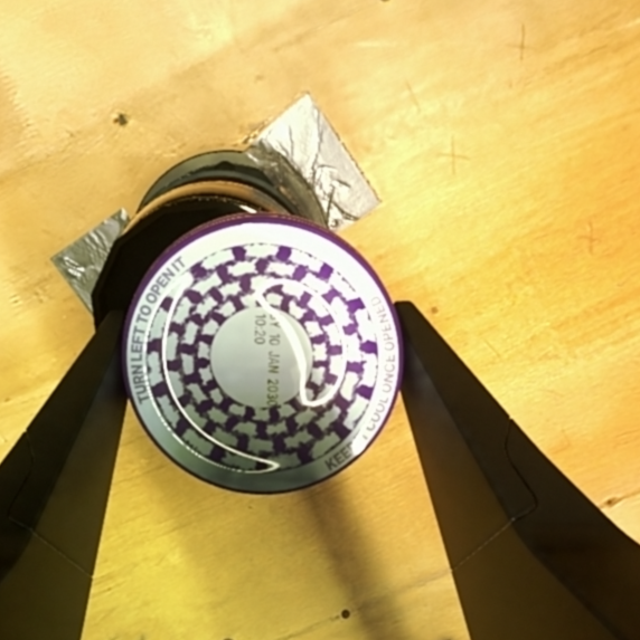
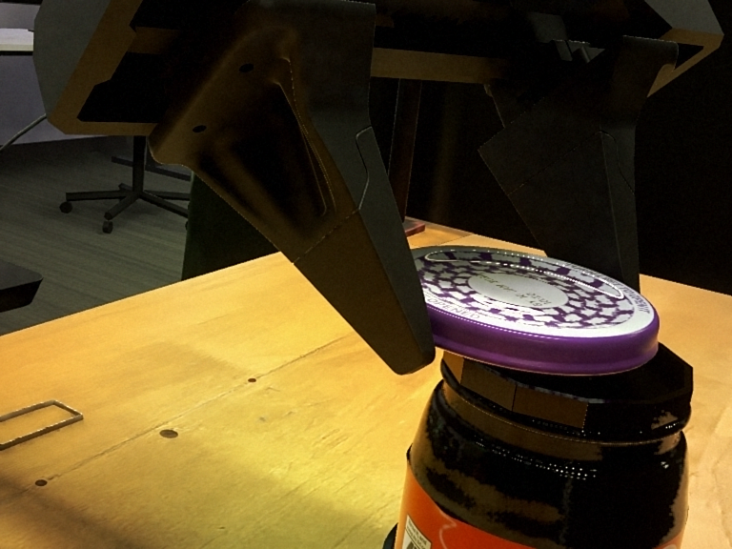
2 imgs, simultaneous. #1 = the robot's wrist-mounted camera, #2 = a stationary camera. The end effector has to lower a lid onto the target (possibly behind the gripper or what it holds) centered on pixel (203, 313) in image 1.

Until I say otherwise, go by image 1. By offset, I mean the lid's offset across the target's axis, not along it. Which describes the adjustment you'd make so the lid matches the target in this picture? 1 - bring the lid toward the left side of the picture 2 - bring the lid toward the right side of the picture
1
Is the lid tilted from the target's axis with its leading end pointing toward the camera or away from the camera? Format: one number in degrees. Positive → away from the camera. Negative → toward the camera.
1.2
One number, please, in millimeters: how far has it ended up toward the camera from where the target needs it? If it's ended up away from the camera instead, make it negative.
-5 mm
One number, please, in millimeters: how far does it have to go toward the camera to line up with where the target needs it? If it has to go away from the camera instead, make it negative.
+5 mm
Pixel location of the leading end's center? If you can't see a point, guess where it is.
(261,348)
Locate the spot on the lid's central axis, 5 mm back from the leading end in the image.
(261,355)
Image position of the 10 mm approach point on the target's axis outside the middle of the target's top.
(199,324)
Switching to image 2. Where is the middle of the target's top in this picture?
(569,350)
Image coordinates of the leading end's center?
(512,315)
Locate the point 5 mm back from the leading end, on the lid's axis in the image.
(516,296)
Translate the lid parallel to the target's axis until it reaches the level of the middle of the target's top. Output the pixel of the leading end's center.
(507,348)
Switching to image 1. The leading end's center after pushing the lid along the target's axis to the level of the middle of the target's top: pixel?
(260,337)
